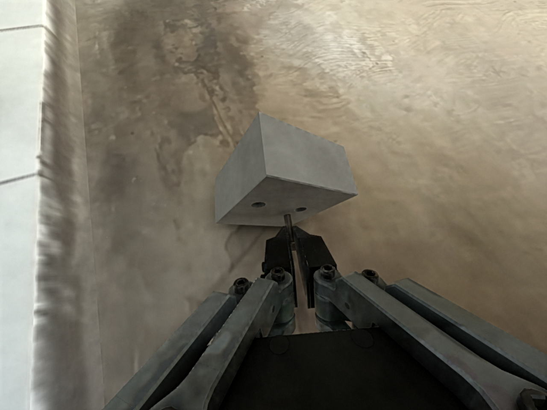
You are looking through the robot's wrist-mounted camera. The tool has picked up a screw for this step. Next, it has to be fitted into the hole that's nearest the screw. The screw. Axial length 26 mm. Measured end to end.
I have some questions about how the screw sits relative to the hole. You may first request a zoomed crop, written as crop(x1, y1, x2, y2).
crop(250, 170, 350, 270)
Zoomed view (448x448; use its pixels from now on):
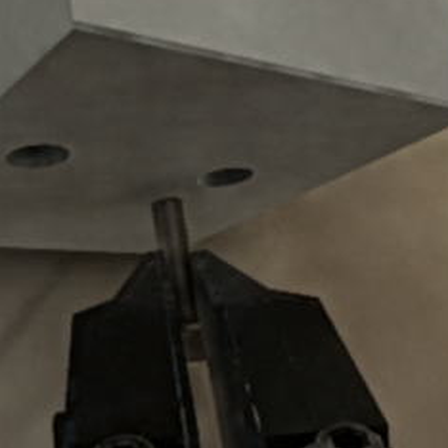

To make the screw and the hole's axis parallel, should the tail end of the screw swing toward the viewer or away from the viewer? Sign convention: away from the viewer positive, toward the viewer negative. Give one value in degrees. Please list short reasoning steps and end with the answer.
Leading end at (166, 201)
20 mm back along its center line: (184, 323)
If it were straight, that would be at (185, 322)
The difference has a component of 0.3 px away from the viewer
At about 1.03 px/mm, that's 0.3 / 1.03 = 0.3 mm
Its tail end leans asin(0.3 / 20) = 1° that way, so its leading end points toward the viewer
Answer: -1

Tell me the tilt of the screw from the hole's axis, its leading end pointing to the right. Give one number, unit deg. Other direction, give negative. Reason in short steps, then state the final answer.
Leading end at (166, 201)
20 mm back along its center line: (184, 323)
If it were straight, that would be at (185, 322)
The difference has a component of 0.3 px to the left
At about 6.4 px/mm, that's 0.3 / 6.4 = 0.0 mm
Its tail end leans asin(0.0 / 20) = 0° that way
Answer: 0

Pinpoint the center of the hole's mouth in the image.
(225, 177)

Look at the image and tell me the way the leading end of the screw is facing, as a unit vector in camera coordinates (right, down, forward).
[-0.12, -0.93, 0.34]

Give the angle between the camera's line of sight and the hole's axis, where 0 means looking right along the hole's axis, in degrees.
72 degrees

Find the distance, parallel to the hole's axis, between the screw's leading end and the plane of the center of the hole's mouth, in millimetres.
1.9 mm

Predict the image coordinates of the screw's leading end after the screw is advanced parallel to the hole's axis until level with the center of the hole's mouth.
(165, 190)
